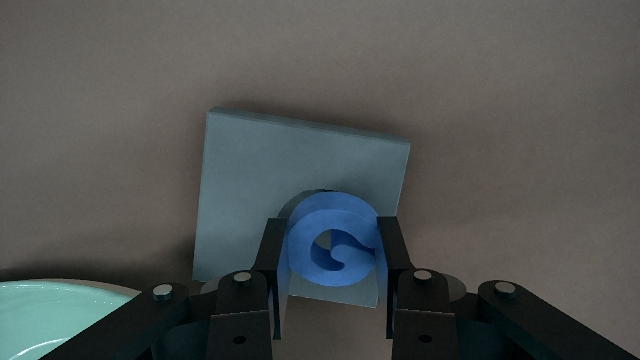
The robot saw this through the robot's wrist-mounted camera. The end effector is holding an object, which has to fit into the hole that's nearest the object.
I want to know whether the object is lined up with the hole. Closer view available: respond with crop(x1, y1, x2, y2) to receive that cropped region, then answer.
crop(250, 110, 470, 330)
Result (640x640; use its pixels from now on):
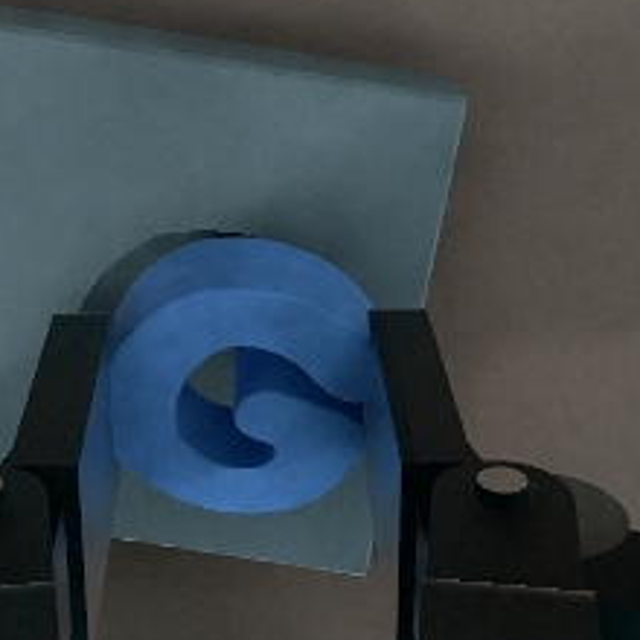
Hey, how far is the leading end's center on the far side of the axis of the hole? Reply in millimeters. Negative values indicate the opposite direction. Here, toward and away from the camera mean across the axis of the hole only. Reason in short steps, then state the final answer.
Leading end at x=240, y=344, hole at x=208, y=356
Gap along the axis ≈ 6.9 mm
Pushed straight in, it lands at x=240, y=323
Its miss has a component of 34.3 px nearer to the camera
Scale that way ≈ 7.43 px/mm
Offset = 34.3 / 7.43 = 4.6 mm
Final answer: -4.6
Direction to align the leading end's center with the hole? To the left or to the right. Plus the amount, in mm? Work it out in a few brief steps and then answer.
Leading end at x=240, y=344, hole at x=208, y=356
Gap along the axis ≈ 6.9 mm
Pushed straight in, it lands at x=240, y=323
Its miss has a component of 30.4 px to the right
Scale that way ≈ 7.97 px/mm
Offset = 30.4 / 7.97 = 3.8 mm
Final answer: Left, 3.8 mm
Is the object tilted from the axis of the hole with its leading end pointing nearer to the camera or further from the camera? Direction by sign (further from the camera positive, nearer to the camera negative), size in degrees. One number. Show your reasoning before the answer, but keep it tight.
If it were straight, the object would be seen about 22° from end-on
It's seen about 34° from end-on
Its back end leans 34 - 22 = 12° further from the camera, so its leading end points nearer to the camera
Final answer: -12
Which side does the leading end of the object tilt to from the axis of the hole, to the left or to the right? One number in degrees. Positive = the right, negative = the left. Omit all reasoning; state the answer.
-1
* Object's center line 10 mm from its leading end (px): x=240, y=393
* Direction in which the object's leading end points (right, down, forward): [0.02, -0.47, 0.88]
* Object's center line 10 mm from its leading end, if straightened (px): x=239, y=377
